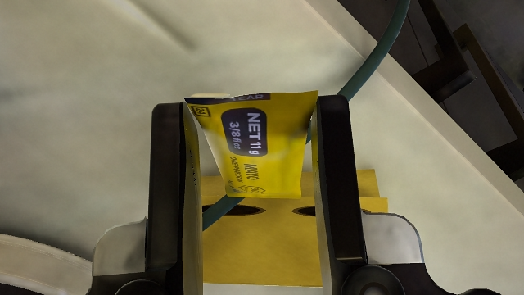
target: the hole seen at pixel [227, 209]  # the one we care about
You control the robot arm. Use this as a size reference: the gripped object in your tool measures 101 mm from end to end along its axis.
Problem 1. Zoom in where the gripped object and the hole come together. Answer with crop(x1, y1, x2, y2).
crop(140, 0, 430, 290)
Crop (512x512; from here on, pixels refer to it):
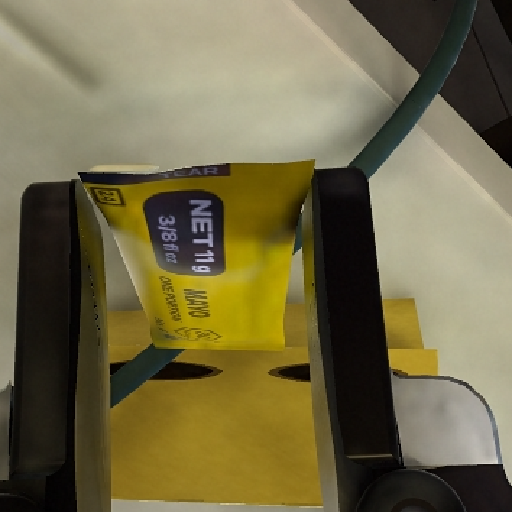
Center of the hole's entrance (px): [155, 369]
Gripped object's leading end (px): [219, 348]
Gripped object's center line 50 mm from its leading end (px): [211, 282]
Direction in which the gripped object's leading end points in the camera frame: [0.03, 0.32, 0.95]
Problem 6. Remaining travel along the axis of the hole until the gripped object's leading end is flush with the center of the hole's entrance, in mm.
Hard to tell when looking along the axis: probably 24 to 49 mm. A look from the side would settle it.
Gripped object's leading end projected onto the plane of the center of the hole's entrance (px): [233, 368]
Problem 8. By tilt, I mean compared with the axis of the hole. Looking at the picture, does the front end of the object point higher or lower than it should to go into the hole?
lower
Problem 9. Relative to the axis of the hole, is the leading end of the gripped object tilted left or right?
Left
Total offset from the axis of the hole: 20.6 mm
